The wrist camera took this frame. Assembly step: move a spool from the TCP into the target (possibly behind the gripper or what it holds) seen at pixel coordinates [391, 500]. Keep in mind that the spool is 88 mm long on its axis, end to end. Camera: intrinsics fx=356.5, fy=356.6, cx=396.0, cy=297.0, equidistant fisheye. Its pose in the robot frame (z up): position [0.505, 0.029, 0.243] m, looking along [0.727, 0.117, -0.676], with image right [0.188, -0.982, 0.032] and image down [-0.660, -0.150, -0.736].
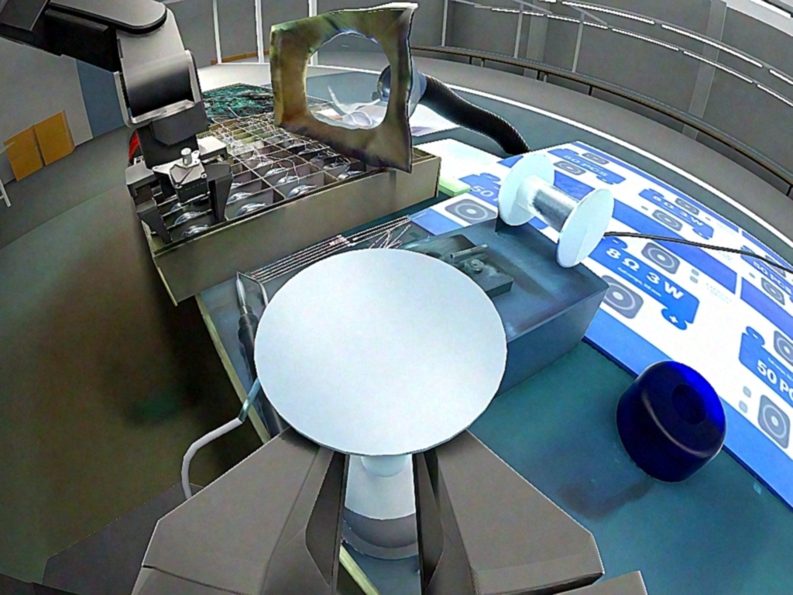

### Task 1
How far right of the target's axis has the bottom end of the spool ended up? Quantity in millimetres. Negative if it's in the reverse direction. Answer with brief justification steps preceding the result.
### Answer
Bottom at [384, 456], target at [391, 500]
Gap along the axis ≈ 82.5 mm
Pushed straight in, it lands at [384, 502]
Its miss has a component of 6.7 px left
Scale that way ≈ 1.6 px/mm
Offset = 6.7 / 1.6 = 4.2 mm
Answer: -4.2
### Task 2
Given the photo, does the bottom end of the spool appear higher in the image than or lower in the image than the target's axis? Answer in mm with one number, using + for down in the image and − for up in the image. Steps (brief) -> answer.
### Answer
Bottom at [384, 456], target at [391, 500]
Gap along the axis ≈ 82.5 mm
Pushed straight in, it lands at [384, 502]
Its miss has a component of 2.3 px down in the image
Scale that way ≈ 1.47 px/mm
Offset = 2.3 / 1.47 = 1.6 mm
Answer: 1.6
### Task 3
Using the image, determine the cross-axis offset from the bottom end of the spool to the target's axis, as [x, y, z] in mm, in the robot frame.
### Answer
[2.3, -3.8, 0.0]
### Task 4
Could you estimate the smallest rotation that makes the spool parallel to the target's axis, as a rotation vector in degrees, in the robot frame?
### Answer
[0, 5, 0]
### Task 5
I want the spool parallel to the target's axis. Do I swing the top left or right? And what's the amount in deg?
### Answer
0°
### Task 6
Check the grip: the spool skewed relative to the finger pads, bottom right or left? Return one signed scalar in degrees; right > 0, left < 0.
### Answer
0
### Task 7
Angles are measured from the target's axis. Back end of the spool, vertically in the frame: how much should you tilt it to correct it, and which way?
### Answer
5°, up
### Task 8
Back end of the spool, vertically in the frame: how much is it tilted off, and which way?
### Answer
5°, down
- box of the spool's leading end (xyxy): [320, 399, 450, 519]
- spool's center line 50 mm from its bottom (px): [384, 407]
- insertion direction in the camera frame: [-0.03, 0.74, 0.68]
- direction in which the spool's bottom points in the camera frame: [-0.02, 0.68, 0.73]
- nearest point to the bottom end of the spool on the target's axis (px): [394, 453]
